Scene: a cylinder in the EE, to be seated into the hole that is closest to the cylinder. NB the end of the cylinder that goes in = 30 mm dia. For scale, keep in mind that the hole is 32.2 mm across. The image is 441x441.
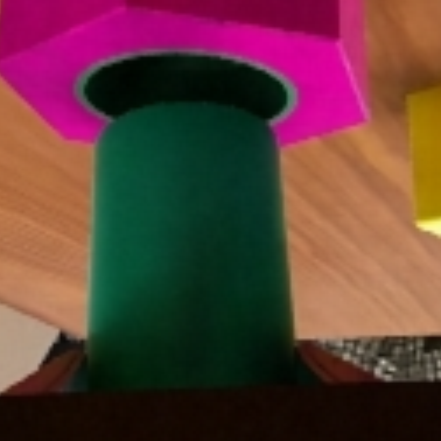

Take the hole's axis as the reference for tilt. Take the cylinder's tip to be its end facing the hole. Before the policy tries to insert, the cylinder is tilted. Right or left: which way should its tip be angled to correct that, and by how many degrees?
Right, 3 degrees
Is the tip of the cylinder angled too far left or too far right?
Too far left
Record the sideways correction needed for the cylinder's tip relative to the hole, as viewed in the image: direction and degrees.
Right, 3°
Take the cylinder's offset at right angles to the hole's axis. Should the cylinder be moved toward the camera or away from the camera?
toward the camera
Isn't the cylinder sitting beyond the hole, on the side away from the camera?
Yes
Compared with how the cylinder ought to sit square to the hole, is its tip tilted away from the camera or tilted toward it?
Away from the camera
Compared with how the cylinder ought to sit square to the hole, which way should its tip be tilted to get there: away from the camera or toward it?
Toward it
